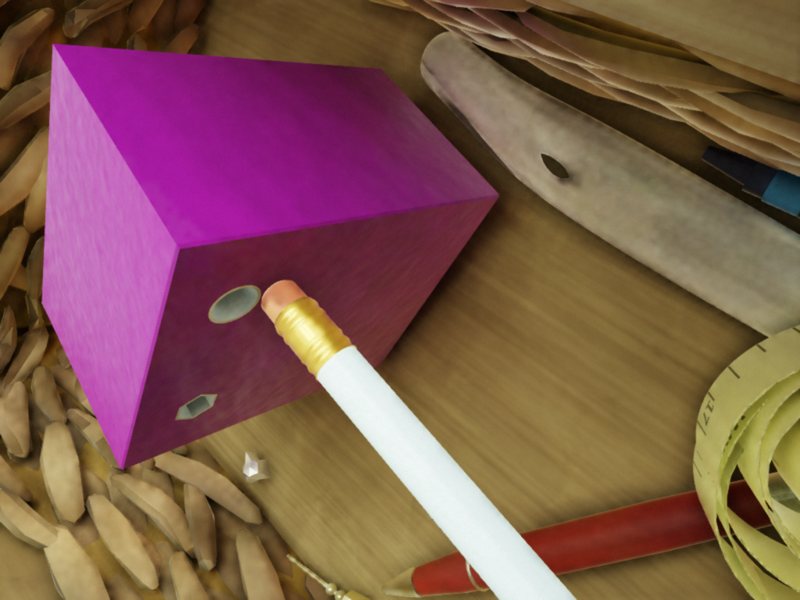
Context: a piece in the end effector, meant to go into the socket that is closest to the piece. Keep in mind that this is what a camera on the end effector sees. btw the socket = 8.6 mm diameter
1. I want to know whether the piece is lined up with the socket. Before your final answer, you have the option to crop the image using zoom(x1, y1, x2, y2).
zoom(130, 170, 470, 510)
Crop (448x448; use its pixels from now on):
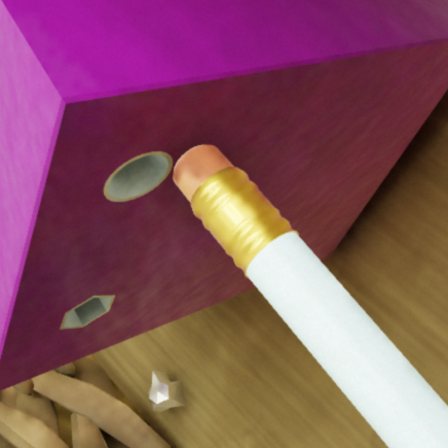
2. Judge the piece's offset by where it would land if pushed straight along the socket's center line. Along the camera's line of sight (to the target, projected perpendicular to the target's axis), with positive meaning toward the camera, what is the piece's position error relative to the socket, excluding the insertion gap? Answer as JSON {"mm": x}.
{"mm": 7}
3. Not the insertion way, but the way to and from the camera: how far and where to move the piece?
7 mm farther from the camera
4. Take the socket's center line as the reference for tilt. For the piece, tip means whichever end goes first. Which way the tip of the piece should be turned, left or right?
It should be turned to the right.
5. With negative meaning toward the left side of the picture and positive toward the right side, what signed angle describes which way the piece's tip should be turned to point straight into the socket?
+6°
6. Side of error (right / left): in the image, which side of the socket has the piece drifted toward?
Right
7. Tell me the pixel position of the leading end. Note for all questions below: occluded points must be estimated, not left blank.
[192, 160]
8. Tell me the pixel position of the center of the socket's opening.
[139, 177]
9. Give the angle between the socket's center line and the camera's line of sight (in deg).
60°
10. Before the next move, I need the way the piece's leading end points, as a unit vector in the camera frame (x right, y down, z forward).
[-0.65, -0.68, 0.33]
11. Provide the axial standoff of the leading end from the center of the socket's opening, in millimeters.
6 mm
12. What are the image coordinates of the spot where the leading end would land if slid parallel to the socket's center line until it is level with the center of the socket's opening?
[167, 124]
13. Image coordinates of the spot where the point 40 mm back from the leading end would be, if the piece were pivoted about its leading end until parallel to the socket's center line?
[383, 444]
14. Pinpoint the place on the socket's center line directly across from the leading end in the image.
[161, 212]
